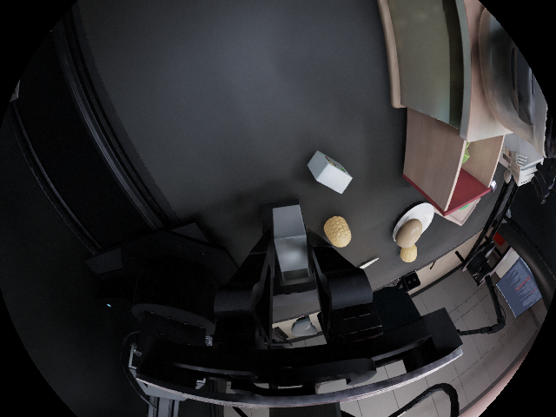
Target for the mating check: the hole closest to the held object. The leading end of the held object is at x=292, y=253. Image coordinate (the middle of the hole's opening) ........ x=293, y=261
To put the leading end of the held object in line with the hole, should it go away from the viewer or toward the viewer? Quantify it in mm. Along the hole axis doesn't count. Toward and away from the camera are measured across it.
Away, 1.5 mm

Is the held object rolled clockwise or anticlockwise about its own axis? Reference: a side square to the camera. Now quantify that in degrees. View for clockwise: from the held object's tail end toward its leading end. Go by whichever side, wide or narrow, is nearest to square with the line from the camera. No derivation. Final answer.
Clockwise, 1 deg

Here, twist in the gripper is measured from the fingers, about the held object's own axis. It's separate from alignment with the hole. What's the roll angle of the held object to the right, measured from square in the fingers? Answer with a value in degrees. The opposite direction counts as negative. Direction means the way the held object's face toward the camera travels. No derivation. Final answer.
1

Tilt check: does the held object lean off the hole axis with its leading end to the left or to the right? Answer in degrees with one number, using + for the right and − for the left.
0

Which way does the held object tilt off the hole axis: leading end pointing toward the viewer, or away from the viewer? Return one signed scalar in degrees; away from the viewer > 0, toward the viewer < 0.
-2

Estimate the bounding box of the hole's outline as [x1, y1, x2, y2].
[279, 244, 310, 281]

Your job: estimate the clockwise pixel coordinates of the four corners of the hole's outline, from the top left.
x=279, y=248, x=303, y=244, x=310, y=276, x=282, y=281

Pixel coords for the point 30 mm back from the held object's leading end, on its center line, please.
x=288, y=226

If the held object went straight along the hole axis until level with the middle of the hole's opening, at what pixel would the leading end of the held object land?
x=293, y=263

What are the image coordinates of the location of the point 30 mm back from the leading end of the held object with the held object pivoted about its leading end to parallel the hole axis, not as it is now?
x=289, y=227

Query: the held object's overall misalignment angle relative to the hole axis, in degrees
2 deg
